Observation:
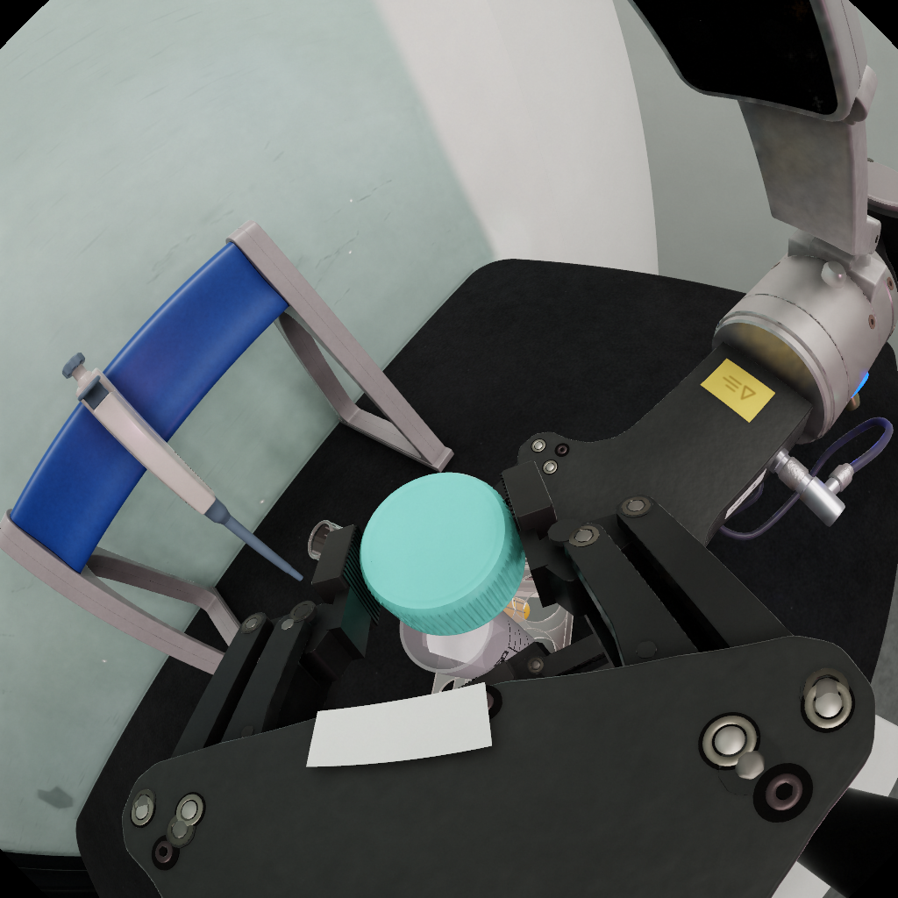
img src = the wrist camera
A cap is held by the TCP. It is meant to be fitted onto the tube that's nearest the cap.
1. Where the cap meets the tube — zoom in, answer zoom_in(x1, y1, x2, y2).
zoom_in(280, 390, 620, 730)
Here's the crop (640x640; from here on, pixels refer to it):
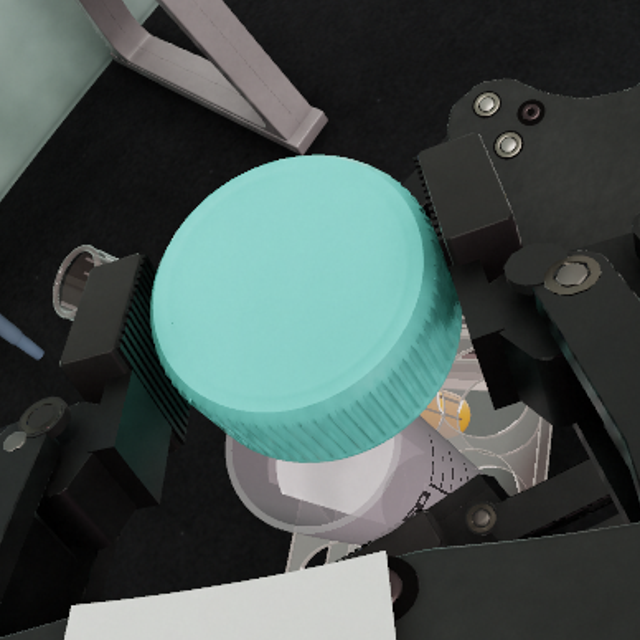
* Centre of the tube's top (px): (309, 441)
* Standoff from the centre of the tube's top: 24.9 mm
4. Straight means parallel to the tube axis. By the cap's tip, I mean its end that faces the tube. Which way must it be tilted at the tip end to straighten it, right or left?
right
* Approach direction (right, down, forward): [0.35, 0.56, 0.75]
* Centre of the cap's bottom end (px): (321, 326)
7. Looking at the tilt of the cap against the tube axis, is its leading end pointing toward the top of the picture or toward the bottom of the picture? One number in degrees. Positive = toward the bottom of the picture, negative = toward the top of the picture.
4
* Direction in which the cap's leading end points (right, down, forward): [0.31, 0.62, 0.72]
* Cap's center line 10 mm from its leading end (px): (293, 290)
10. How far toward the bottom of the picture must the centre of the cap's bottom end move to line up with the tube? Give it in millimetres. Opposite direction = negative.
8.3
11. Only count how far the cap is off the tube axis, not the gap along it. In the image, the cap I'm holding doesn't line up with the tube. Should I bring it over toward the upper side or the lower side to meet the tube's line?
lower
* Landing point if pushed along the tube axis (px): (379, 381)
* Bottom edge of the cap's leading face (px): (318, 463)
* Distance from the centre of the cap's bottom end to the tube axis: 13.7 mm
